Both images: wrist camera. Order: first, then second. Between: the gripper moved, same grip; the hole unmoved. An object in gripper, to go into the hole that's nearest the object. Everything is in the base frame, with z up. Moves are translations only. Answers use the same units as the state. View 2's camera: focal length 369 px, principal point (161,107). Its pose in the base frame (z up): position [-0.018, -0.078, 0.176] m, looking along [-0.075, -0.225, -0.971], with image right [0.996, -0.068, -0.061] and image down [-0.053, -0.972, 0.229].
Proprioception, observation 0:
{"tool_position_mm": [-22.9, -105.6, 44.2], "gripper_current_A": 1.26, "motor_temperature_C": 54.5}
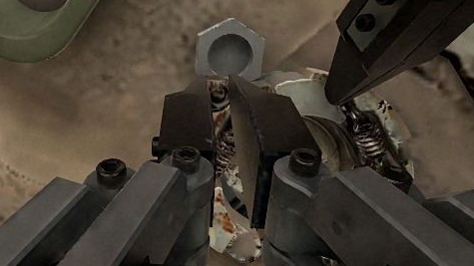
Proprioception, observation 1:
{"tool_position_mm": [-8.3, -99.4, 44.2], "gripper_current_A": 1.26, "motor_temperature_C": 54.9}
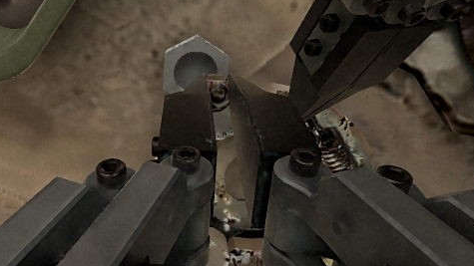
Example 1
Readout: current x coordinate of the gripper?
-8.3
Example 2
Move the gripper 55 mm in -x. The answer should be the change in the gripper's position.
[-55.0, 0.0, 0.0]
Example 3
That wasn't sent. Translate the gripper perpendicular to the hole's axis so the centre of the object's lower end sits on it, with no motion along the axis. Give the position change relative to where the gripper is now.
[-5.8, 5.1, 0.0]
